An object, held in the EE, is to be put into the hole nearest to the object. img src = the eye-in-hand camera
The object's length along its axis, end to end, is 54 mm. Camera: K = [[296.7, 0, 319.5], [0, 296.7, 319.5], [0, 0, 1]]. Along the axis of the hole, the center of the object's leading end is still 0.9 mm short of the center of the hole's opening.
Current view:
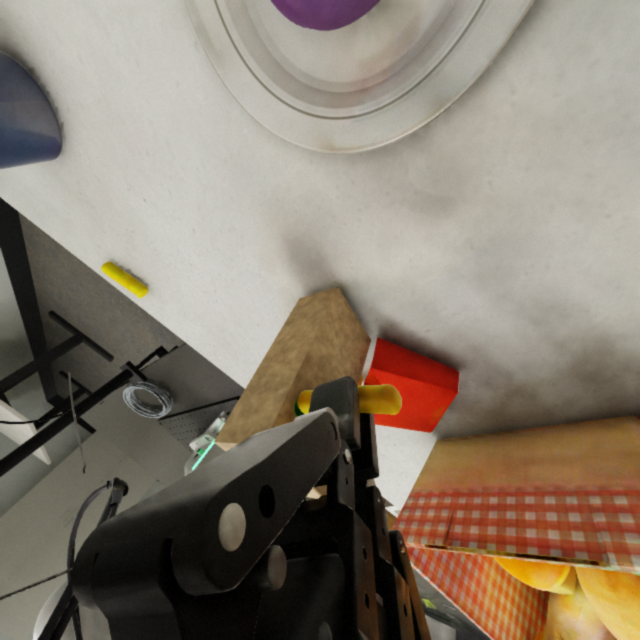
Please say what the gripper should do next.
Shift the object 3.3 mm down in the image and 1.6 mm away from the camera. Then slide it straight in.
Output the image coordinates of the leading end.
x=303, y=403
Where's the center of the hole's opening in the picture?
x=303, y=409
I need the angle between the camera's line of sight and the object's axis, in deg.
49°
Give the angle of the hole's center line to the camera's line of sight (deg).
50°
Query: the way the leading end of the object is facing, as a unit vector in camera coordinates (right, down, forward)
[-0.79, 0.19, 0.58]
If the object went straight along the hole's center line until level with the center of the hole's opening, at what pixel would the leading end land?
x=301, y=403
